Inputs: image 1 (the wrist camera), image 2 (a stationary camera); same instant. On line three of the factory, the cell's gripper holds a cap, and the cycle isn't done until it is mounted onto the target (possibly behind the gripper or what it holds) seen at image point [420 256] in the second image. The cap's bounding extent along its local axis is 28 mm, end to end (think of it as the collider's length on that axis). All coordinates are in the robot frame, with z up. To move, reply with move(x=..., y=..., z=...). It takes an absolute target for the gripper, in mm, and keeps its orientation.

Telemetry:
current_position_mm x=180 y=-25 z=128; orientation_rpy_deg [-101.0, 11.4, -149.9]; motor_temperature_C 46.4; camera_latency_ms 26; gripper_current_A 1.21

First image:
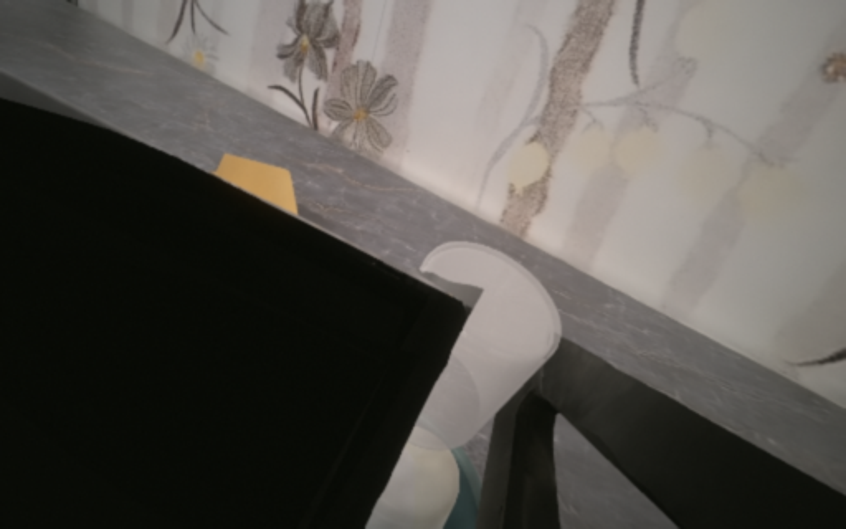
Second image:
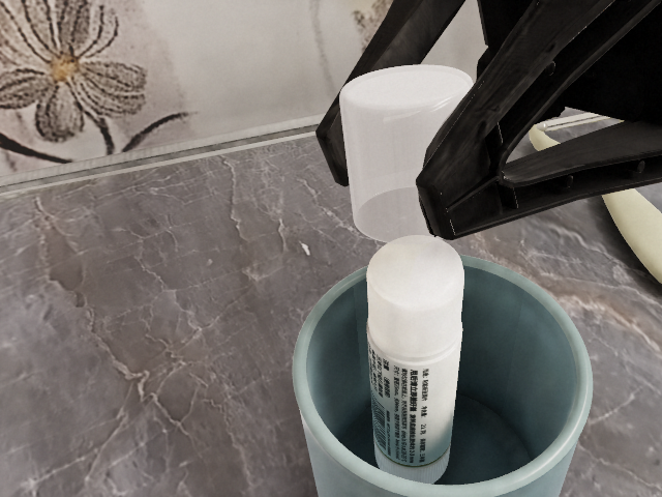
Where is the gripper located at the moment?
x=180 y=-25 z=128
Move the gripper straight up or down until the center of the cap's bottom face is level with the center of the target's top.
move(x=180, y=-25, z=110)
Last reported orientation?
[-101.0, 11.4, -149.9]
